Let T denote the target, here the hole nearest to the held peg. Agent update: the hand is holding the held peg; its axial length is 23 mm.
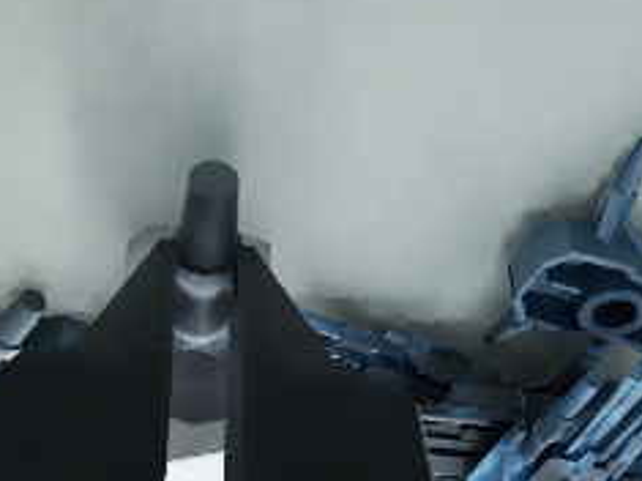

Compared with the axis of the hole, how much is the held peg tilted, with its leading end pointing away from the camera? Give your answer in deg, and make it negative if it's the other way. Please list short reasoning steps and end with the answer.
If it were straight, the held peg would be seen about 18° from end-on
It's seen about 36° from end-on
Its tail end leans 36 - 18 = 18° farther from the camera, so its leading end points closer to the camera
Final answer: -18

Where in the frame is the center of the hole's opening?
(196, 368)

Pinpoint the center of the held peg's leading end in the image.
(197, 327)

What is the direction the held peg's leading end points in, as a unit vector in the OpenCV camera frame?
[-0.04, 0.67, 0.74]

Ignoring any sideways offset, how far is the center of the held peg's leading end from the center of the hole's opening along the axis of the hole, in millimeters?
12.4 mm

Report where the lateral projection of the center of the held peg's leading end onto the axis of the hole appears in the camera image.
(201, 335)

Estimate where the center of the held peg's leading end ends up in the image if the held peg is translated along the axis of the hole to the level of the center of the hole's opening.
(193, 361)

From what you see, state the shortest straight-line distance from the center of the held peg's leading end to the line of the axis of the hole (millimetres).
0.9 mm
